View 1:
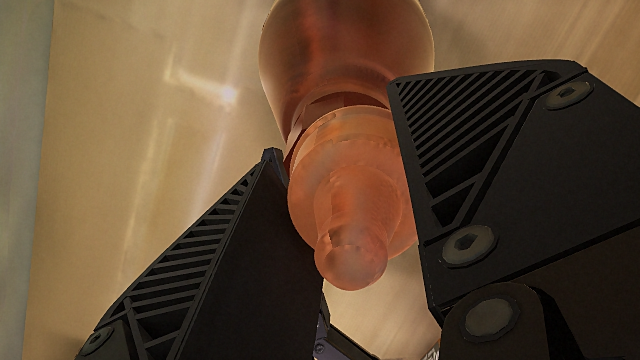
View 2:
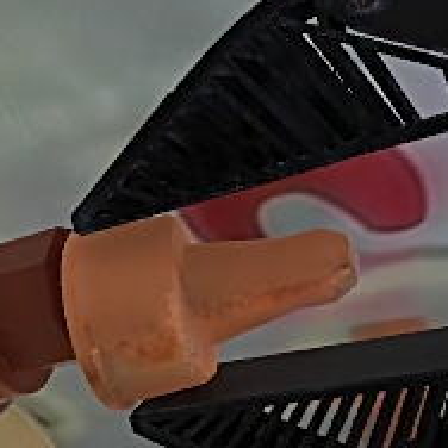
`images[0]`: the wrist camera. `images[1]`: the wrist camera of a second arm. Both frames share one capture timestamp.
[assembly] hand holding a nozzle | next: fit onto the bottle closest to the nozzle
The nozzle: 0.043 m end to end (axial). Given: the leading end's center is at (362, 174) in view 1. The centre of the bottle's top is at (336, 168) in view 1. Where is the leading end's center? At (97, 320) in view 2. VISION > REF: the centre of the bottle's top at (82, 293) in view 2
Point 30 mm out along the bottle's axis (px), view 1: (334, 246)
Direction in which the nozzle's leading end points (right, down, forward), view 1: [0.11, -0.37, 0.92]
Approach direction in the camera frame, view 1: [0.04, -0.50, 0.87]
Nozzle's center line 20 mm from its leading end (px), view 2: (211, 293)
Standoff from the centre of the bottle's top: 0.0028 m
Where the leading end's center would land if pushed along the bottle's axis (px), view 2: (83, 323)
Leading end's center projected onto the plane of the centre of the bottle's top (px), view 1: (361, 168)
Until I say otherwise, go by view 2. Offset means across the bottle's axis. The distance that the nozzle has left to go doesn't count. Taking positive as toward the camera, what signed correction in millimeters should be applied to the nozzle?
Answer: -2.2 mm
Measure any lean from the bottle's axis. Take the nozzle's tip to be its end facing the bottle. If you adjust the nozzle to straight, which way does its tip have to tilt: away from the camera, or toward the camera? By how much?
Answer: Away from the camera, 9 degrees
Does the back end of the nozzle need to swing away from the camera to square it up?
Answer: No
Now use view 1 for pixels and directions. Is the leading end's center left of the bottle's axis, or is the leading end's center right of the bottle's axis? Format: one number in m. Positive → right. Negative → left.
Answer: 0.0057
